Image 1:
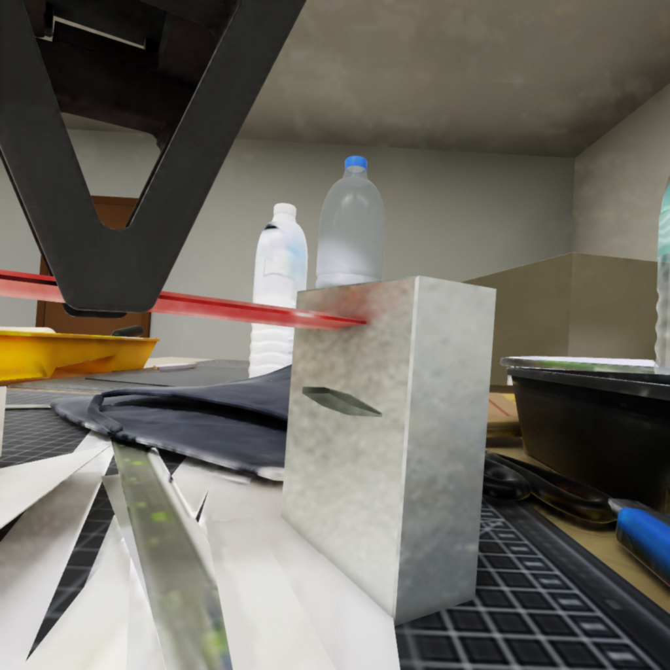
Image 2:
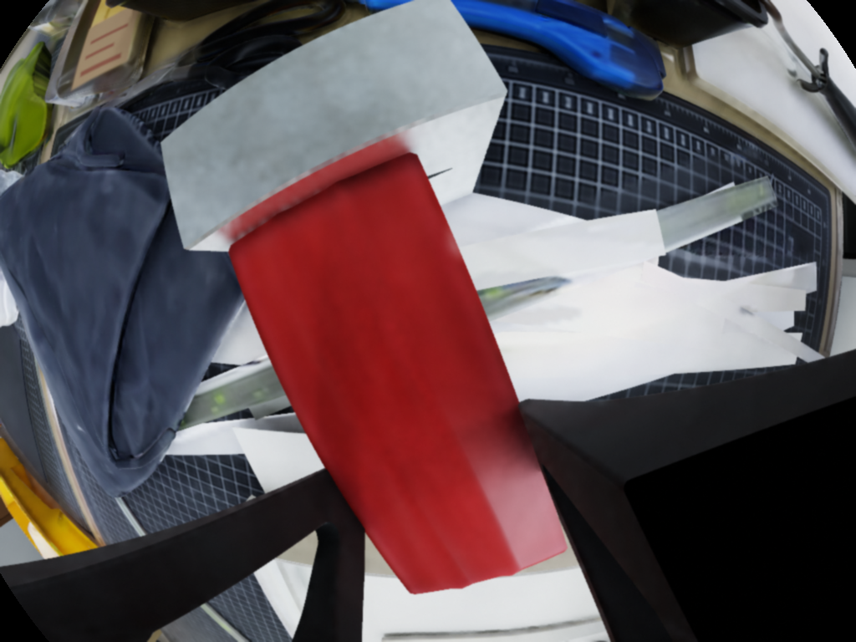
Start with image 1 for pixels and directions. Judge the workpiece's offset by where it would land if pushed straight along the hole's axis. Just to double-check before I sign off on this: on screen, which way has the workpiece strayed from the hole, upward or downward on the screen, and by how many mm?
Upward, 23.1 mm
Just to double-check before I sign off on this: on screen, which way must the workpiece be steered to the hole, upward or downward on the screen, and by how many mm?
Downward, 23.1 mm
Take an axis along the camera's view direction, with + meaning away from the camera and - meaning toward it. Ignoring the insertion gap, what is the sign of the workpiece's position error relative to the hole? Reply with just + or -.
+
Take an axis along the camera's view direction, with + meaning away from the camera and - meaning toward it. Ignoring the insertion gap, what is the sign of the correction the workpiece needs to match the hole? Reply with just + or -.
-
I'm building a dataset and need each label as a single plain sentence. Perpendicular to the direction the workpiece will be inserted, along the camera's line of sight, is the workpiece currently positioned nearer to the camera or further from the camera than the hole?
It is positioned further from the camera.
